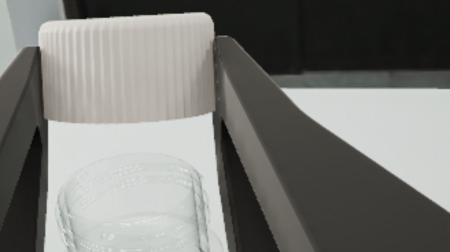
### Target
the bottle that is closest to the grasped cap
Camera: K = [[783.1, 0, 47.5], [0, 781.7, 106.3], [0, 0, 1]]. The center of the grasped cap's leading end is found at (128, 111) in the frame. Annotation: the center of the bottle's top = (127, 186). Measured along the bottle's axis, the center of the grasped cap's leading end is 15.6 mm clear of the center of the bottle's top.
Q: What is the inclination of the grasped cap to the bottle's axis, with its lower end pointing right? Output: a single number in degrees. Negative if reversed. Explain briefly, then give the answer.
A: Lower end at (128, 111)
10 mm back along its center line: (126, 56)
If it were straight, that would be at (120, 60)
The difference has a component of 6.4 px right
At about 5.64 px/mm, that's 6.4 / 5.64 = 1.1 mm
Its back end leans asin(1.1 / 10) = 6° that way, so its lower end points left
Answer: -6
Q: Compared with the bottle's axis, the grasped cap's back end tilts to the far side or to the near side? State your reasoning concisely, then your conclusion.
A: If it were straight, the grasped cap would be seen about 65° from end-on
It's seen about 83° from end-on
Its back end leans 83 - 65 = 18° to the far side, so its lower end points to the near side
Answer: far side
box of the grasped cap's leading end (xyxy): [42, 100, 217, 124]
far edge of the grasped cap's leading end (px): (123, 101)
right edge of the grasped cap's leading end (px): (217, 106)
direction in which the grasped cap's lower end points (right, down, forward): [0.06, 0.99, 0.12]
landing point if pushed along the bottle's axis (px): (140, 185)
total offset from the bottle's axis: 2.5 mm
